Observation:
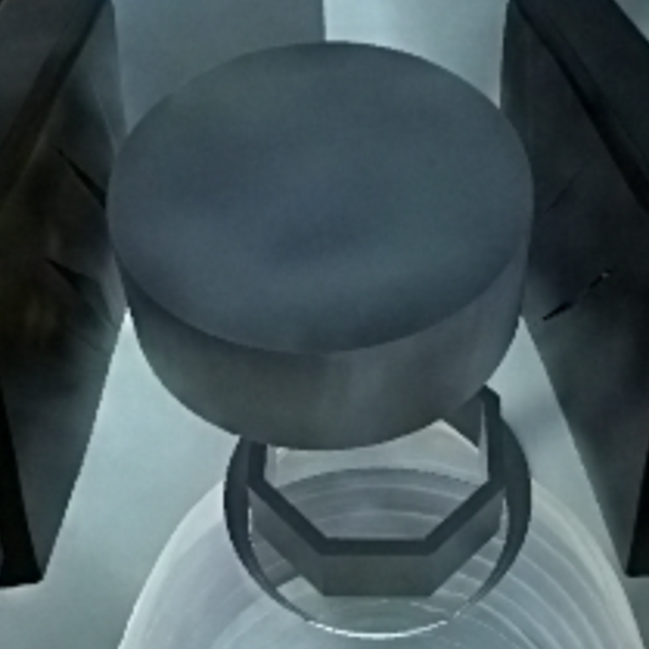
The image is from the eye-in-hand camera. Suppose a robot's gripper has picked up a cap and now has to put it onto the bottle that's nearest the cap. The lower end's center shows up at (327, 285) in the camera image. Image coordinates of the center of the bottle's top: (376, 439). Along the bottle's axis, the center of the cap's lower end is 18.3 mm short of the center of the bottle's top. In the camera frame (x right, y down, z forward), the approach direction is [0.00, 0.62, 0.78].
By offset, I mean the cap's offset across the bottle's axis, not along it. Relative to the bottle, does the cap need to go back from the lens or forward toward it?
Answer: Forward toward the lens, 1.7 mm.

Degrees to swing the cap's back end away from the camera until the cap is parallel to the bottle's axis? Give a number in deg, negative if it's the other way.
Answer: 1

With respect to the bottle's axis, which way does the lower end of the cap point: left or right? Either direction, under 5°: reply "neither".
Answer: neither

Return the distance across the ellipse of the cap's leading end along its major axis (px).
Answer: 390 px

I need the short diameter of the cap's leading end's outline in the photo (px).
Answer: 303 px

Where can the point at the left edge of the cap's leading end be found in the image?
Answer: (133, 294)

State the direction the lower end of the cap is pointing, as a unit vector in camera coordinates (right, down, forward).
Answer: [0.01, 0.61, 0.79]

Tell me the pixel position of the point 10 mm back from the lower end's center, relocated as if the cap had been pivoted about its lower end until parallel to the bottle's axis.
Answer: (321, 187)

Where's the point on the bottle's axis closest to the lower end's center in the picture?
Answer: (373, 302)

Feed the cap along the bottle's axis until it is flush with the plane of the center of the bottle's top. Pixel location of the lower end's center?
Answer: (337, 423)
